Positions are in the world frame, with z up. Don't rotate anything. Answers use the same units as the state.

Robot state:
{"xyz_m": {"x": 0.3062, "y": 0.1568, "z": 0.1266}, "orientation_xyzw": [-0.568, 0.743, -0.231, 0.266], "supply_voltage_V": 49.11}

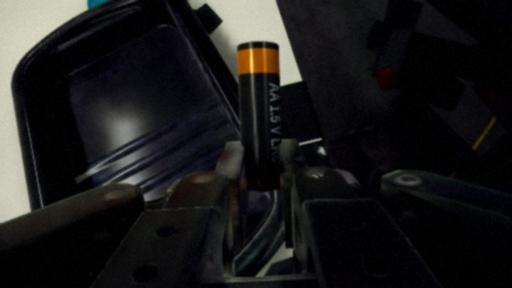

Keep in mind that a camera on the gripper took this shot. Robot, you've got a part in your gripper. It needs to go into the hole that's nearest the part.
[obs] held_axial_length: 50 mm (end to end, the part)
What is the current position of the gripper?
{"x": 0.3062, "y": 0.1568, "z": 0.1266}
